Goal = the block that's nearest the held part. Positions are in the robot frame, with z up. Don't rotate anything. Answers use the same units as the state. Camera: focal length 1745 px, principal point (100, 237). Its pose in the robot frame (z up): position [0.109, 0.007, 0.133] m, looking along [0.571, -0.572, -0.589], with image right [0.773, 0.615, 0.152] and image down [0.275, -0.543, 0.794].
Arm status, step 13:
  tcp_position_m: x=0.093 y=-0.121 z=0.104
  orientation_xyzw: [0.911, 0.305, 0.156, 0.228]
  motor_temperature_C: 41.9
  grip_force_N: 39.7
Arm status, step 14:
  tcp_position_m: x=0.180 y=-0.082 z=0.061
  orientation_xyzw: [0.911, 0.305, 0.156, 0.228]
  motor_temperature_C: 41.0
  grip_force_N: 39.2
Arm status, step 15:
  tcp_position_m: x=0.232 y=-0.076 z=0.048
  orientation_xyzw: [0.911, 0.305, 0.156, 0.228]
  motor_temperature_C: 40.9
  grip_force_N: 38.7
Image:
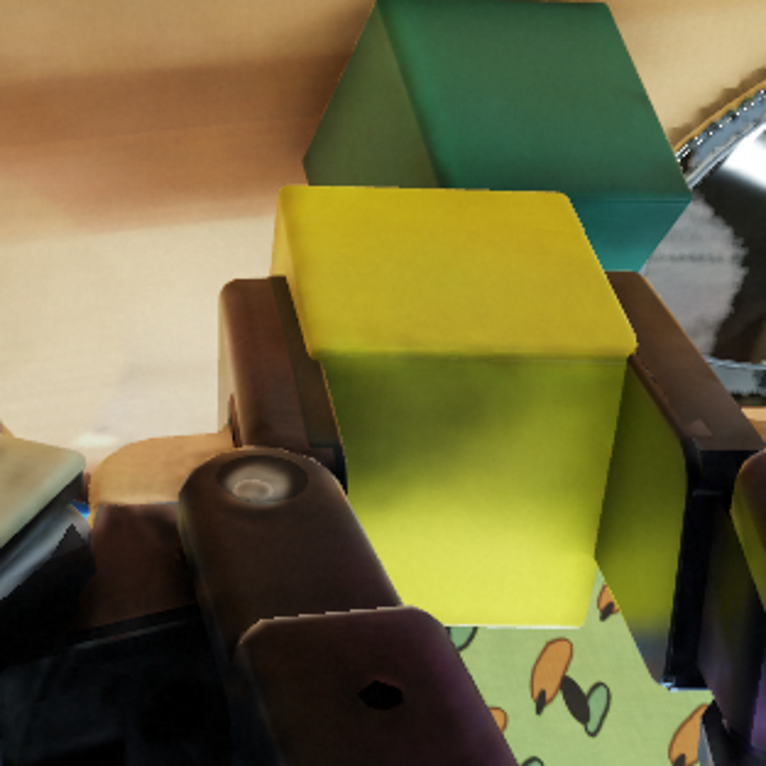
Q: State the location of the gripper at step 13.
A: x=0.093 y=-0.121 z=0.104

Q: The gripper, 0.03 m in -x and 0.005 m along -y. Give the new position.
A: x=0.202 y=-0.081 z=0.048
